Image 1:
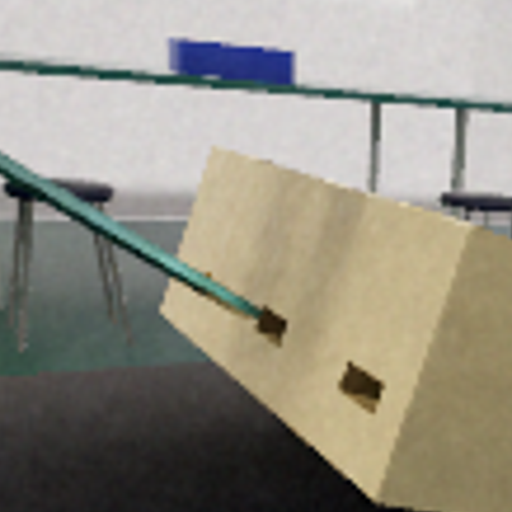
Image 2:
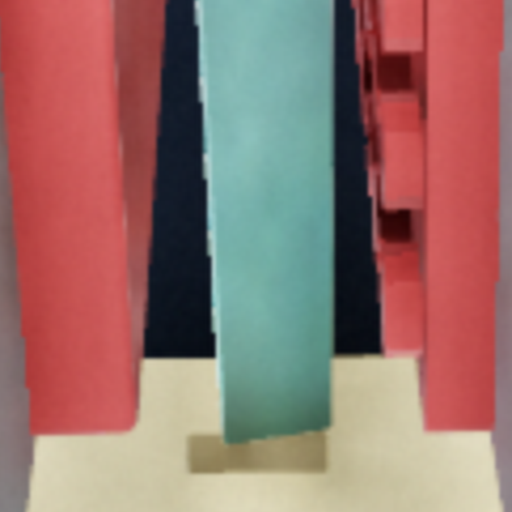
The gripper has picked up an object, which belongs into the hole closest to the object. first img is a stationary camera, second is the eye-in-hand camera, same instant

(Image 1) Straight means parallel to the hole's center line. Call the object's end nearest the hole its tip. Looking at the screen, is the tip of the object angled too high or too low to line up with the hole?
Too low

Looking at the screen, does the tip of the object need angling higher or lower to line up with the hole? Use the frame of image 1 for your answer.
Higher

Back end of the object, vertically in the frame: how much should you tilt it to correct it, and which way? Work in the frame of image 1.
14.6°, down

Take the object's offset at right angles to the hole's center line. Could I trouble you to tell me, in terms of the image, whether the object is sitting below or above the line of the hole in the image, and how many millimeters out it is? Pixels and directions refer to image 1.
Above, 0.9 mm

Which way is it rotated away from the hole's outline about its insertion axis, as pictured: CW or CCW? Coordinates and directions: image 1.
CCW

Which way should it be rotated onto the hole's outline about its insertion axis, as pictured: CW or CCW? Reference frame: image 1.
CW

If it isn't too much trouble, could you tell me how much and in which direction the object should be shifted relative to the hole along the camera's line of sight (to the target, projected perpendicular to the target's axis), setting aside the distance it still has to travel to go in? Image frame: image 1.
1.4 mm toward the camera
